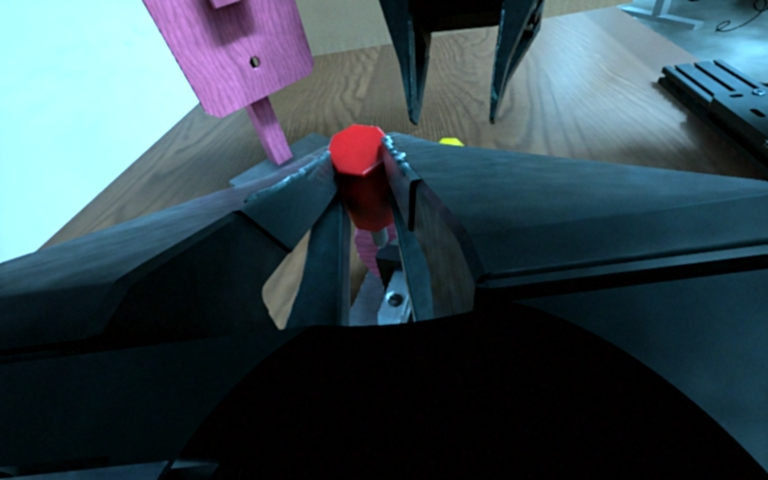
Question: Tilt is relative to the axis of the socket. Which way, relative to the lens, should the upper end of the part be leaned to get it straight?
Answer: Away from the lens
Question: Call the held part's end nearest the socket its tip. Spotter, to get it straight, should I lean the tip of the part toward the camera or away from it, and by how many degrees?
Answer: Toward the camera, 20.9°
